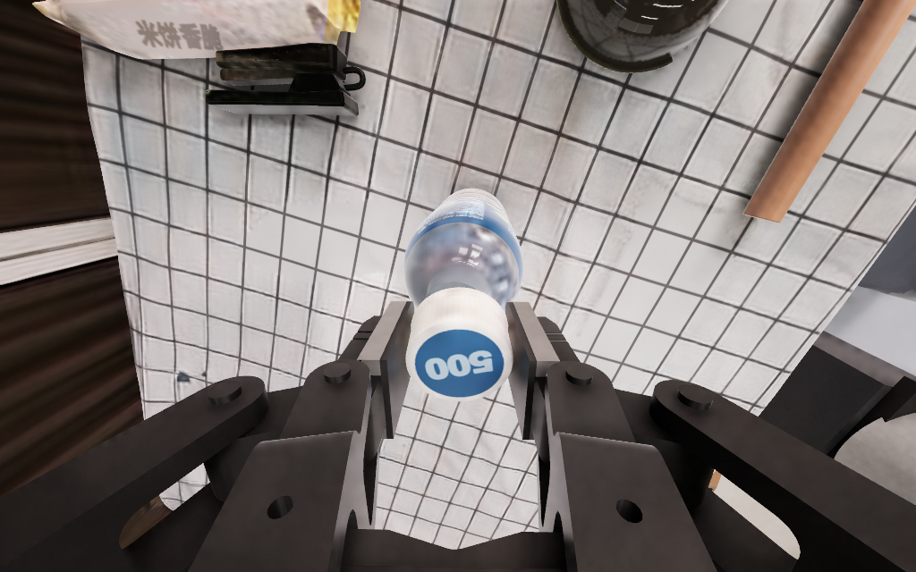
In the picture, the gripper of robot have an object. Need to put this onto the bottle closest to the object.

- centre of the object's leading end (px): [459, 329]
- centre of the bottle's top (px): [454, 312]
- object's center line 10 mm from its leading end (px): [459, 349]
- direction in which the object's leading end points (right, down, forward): [0.01, -0.47, 0.88]
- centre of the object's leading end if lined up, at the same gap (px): [450, 336]
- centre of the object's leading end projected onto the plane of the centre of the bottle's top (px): [462, 305]

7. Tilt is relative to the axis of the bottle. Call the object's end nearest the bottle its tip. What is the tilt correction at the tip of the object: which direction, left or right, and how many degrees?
Right, 5°

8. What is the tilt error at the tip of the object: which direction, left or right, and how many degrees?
Left, 5°

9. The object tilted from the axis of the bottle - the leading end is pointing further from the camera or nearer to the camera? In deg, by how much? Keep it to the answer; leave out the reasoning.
nearer, 7°

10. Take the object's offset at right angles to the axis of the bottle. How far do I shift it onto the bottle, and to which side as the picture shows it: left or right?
2.6 mm to the left

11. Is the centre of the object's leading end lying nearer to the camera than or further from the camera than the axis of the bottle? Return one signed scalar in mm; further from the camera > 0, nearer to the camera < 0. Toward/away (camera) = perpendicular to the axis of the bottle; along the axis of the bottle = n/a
-3.4
